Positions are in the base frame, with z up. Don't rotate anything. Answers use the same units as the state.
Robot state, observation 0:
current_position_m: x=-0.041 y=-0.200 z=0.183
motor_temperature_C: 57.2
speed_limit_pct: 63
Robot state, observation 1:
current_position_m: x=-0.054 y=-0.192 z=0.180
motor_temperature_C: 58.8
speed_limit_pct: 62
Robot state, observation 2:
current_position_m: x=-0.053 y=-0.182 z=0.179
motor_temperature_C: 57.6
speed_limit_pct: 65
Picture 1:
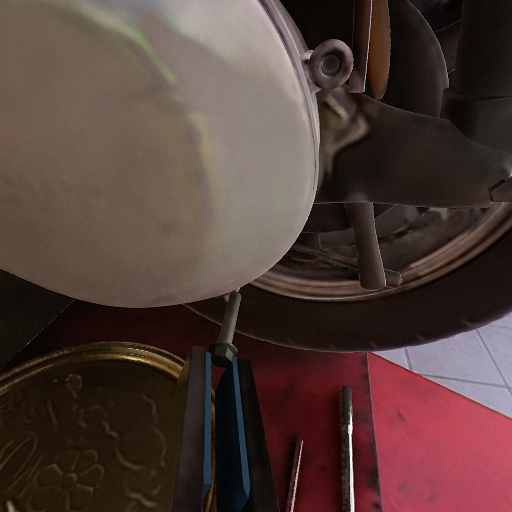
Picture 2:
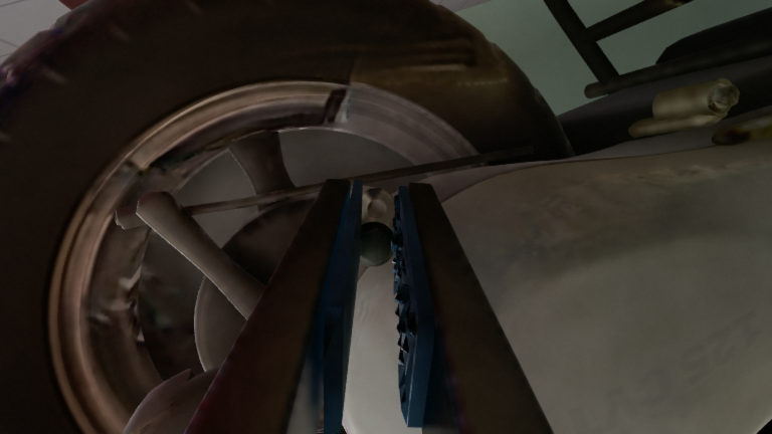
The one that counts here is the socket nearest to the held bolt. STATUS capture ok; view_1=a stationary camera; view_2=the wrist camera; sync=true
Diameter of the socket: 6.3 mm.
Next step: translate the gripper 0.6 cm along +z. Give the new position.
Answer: x=-0.053 y=-0.182 z=0.185
